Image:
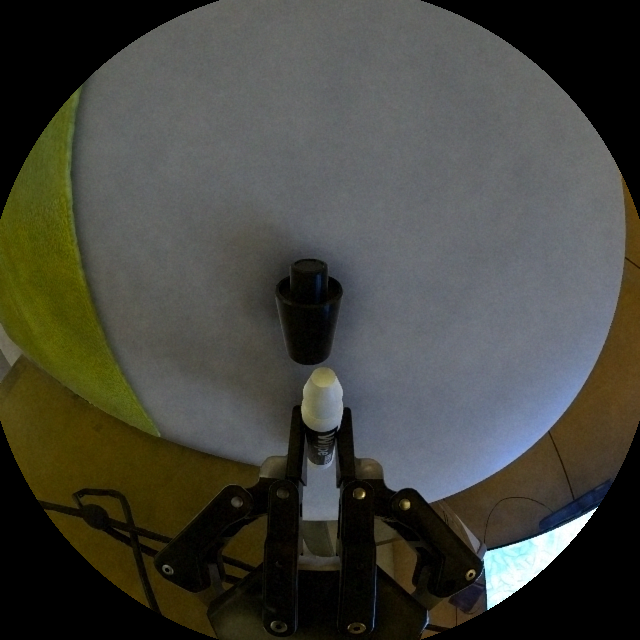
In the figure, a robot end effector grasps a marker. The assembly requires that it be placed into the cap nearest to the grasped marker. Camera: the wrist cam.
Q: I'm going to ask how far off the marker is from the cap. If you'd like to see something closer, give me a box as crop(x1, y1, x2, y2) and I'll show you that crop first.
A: crop(240, 310, 410, 480)
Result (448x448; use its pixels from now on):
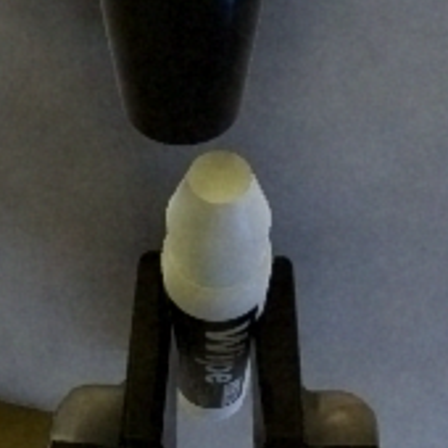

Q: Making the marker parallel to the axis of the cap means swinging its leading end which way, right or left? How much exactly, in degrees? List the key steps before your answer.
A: Leading end at [220, 176]
50 mm back along its center line: [213, 318]
If it were straight, that would be at [208, 335]
The difference has a component of 4.8 px right
At about 5.27 px/mm, that's 4.8 / 5.27 = 0.9 mm
Its tail end leans asin(0.9 / 50) = 1° that way, so its leading end points left
So: Right, 1°

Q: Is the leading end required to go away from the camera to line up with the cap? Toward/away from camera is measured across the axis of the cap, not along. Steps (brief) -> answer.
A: Leading end at [220, 176], cap at [182, 100]
Gap along the axis ≈ 5.0 mm
Pushed straight in, it lands at [221, 149]
Its miss has a component of 47.9 px toward the camera
Scale that way ≈ 5.91 px/mm
Offset = 47.9 / 5.91 = 8.1 mm
So: Yes

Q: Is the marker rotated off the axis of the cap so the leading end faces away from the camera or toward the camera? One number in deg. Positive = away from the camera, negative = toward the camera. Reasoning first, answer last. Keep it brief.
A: Leading end at [220, 176]
50 mm back along its center line: [213, 318]
If it were straight, that would be at [208, 335]
The difference has a component of 16.9 px away from the camera
At about 4.62 px/mm, that's 16.9 / 4.62 = 3.7 mm
Its tail end leans asin(3.7 / 50) = 4° that way, so its leading end points toward the camera
So: -4

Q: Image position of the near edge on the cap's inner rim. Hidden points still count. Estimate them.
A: [179, 143]

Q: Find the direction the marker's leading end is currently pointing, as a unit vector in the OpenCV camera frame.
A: [0.01, -0.75, -0.67]
